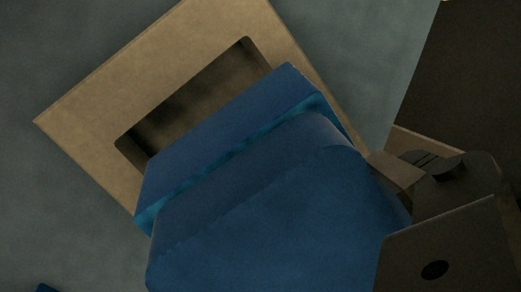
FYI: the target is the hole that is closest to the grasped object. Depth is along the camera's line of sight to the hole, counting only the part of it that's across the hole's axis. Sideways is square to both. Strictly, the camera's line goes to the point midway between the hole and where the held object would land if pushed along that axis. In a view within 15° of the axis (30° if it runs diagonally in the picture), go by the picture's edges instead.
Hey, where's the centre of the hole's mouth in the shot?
[232, 151]
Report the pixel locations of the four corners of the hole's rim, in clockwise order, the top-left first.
[110, 142], [246, 33], [338, 159], [220, 254]
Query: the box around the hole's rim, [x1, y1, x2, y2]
[110, 33, 338, 254]
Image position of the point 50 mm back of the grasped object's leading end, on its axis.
[293, 258]
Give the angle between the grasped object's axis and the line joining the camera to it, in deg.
29.5°
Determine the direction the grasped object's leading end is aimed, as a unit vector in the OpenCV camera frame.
[-0.15, -0.40, 0.90]
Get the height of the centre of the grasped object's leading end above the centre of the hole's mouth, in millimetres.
7.6 mm
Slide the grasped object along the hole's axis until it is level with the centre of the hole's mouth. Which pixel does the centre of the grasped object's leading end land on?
[259, 167]
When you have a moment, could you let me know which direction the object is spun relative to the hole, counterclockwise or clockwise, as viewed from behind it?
Clockwise
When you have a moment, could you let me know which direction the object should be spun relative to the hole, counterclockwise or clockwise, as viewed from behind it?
Counterclockwise
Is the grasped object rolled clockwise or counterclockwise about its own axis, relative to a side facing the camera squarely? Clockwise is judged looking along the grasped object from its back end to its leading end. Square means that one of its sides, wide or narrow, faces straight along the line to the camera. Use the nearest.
counterclockwise
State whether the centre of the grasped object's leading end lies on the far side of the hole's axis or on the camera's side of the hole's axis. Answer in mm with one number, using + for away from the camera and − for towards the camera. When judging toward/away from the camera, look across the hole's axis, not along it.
12.1
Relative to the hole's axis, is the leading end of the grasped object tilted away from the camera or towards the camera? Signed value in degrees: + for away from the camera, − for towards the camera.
-5.2
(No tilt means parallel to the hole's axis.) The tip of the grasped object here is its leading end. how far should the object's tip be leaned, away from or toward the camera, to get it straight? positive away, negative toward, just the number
+5.2°
